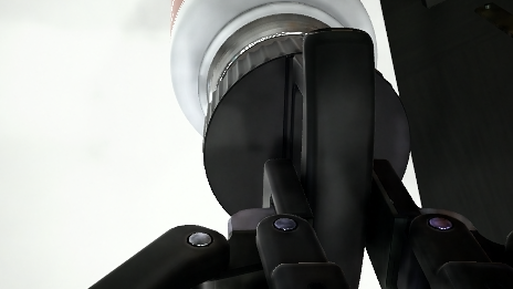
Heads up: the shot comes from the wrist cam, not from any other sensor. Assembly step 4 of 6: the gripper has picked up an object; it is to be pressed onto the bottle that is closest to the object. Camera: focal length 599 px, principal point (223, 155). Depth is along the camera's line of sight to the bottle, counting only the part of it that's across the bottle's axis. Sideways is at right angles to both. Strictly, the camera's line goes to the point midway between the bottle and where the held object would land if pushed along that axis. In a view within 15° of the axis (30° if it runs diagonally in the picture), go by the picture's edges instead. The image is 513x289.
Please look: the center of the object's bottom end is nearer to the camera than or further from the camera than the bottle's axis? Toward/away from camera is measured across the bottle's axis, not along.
Further
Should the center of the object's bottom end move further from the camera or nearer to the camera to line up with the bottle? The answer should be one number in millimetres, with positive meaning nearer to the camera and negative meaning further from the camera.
4
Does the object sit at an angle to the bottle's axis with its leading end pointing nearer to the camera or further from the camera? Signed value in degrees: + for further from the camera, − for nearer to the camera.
7
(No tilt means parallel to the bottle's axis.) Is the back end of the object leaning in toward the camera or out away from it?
toward
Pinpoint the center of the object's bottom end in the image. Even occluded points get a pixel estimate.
(297, 129)
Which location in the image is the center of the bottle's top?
(287, 103)
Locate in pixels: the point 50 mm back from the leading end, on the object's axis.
(323, 193)
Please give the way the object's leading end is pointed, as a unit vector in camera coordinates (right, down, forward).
[-0.03, -0.40, 0.92]
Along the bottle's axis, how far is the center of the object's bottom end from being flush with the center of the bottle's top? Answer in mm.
15 mm
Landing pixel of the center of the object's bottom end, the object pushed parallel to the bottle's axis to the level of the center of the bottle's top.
(290, 111)
